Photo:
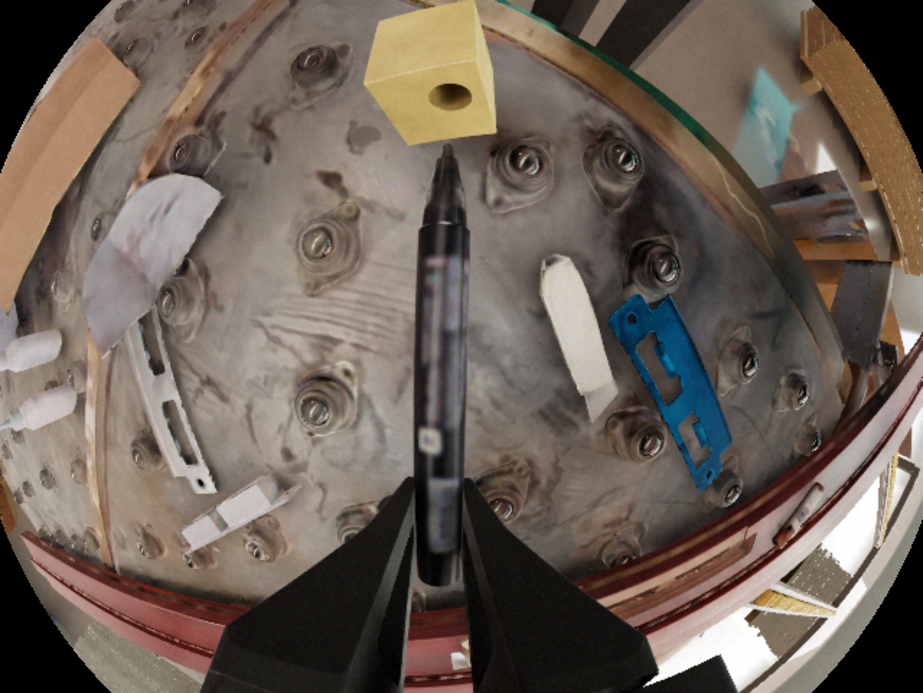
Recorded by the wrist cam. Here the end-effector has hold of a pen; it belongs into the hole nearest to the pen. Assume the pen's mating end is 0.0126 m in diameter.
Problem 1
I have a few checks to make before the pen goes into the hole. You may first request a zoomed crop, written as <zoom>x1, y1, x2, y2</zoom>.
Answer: <zoom>310, 0, 580, 270</zoom>
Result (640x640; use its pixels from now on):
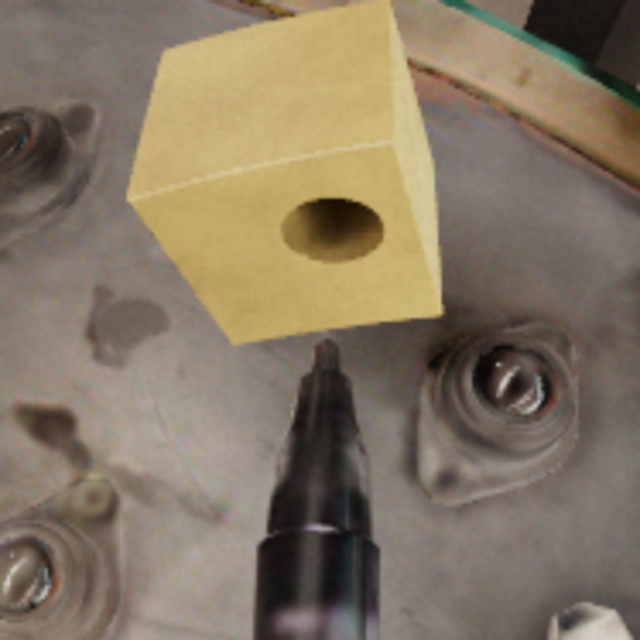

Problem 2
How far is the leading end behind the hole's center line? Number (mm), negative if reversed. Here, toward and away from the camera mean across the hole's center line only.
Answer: 7

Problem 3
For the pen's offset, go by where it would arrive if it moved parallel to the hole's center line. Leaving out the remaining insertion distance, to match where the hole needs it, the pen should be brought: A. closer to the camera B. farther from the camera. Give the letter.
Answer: A

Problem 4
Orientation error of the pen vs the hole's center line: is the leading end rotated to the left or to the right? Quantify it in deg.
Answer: 1° right

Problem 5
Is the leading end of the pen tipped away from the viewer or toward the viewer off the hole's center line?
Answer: toward
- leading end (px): [327, 341]
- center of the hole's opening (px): [333, 231]
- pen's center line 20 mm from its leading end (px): [321, 472]
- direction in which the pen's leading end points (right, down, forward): [0.02, -1.00, -0.02]
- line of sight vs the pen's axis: 57°
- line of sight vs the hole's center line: 46°
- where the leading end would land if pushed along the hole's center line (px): [329, 264]
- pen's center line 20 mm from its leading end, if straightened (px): [324, 469]
